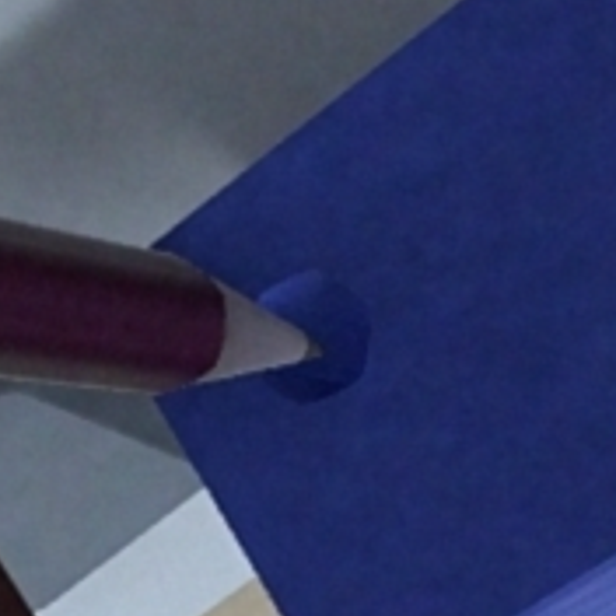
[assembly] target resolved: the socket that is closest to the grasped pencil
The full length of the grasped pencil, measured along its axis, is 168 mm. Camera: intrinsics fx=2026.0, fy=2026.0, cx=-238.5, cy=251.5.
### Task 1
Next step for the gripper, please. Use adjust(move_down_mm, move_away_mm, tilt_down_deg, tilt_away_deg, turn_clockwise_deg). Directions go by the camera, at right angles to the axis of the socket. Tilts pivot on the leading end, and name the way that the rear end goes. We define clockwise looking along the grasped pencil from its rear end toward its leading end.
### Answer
adjust(-0.6, 2.2, -1, 0, 0)
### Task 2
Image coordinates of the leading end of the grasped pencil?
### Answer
(319, 349)
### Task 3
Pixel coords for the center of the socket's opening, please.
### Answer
(308, 337)
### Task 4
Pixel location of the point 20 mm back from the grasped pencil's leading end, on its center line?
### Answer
(178, 326)
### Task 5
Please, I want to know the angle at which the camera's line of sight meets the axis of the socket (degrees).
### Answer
25°
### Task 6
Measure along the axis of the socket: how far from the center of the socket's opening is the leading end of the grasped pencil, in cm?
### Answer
0.26 cm
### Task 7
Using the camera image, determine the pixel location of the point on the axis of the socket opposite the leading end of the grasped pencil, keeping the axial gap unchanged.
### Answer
(292, 333)
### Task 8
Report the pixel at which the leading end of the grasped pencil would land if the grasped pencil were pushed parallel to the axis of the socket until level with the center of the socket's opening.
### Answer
(334, 353)
